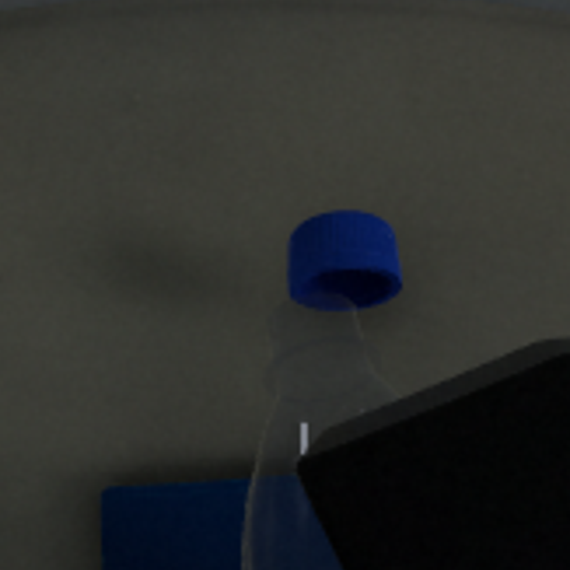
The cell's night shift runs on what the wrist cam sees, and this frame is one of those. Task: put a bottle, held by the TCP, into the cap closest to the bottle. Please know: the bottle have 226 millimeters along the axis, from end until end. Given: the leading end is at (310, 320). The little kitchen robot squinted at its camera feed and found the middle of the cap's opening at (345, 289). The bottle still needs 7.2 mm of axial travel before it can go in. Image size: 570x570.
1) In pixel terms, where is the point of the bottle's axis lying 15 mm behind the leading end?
(321, 366)
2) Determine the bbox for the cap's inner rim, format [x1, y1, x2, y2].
[298, 269, 392, 307]
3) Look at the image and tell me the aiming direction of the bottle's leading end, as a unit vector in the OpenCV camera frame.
[-0.22, -0.81, 0.55]
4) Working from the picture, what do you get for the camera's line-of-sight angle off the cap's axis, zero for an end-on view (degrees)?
66
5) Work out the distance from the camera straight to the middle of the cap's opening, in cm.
17.5 cm
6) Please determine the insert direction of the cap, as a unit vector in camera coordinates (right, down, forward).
[-0.06, -0.93, 0.36]
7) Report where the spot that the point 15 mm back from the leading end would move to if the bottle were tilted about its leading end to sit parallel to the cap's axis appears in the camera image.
(313, 372)
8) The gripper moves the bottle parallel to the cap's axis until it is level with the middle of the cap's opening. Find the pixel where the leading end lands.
(309, 296)
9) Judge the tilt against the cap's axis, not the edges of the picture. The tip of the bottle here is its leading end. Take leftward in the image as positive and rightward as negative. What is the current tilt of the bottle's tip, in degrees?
9°
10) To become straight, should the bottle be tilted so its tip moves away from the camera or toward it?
It should be tilted so its tip moves toward the camera.
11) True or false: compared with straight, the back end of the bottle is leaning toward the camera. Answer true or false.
true
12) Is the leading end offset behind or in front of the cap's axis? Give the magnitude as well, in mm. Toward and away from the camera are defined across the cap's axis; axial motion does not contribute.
Unclear from this view: probably between 5.0 mm in front and 6.0 mm behind. A closer look or another angle would help.
